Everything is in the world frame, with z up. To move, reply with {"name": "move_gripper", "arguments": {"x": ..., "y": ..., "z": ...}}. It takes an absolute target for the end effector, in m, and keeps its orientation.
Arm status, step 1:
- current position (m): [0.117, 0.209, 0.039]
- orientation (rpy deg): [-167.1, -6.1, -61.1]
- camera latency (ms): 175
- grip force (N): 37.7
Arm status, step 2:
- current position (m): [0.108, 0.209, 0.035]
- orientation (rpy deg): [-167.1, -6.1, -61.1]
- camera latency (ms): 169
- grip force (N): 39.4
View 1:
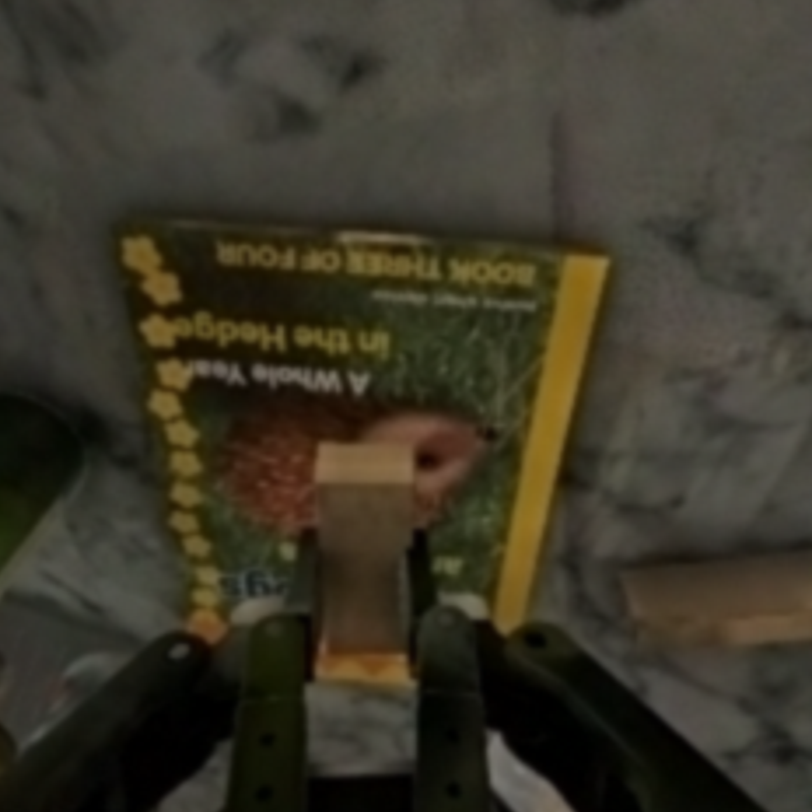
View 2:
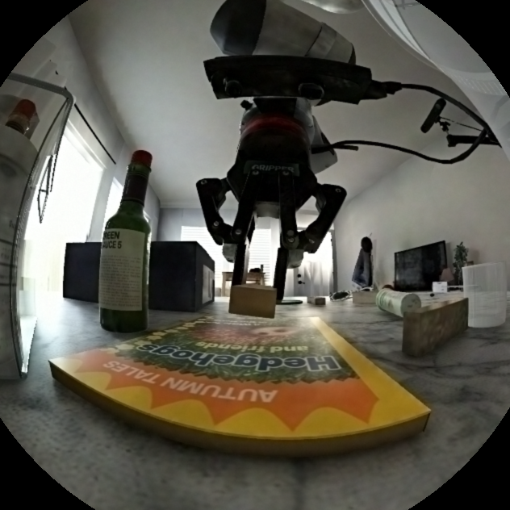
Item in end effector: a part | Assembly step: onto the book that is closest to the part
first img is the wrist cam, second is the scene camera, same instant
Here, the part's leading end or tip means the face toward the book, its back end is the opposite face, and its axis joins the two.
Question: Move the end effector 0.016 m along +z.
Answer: {"name": "move_gripper", "arguments": {"x": 0.108, "y": 0.209, "z": 0.051}}
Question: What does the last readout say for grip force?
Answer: 39.4 N
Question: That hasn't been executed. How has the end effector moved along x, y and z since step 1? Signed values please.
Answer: [-0.009, 0.000, -0.004]
